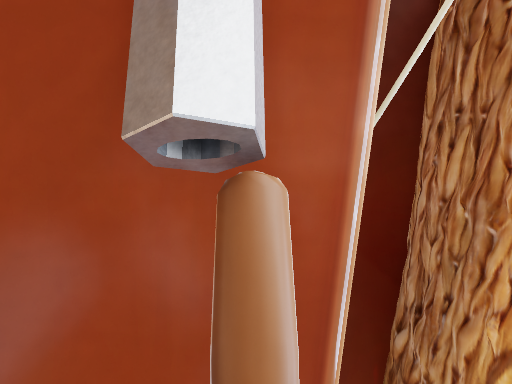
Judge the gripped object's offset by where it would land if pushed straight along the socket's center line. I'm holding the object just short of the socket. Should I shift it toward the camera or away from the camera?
I should shift it toward the camera.
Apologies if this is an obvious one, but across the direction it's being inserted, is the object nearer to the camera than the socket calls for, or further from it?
further
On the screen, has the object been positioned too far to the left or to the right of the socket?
It has been positioned too far to the right.
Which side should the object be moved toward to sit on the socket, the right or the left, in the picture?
left
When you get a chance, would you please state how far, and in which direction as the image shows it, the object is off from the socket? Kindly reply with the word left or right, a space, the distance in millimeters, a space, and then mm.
right 12 mm
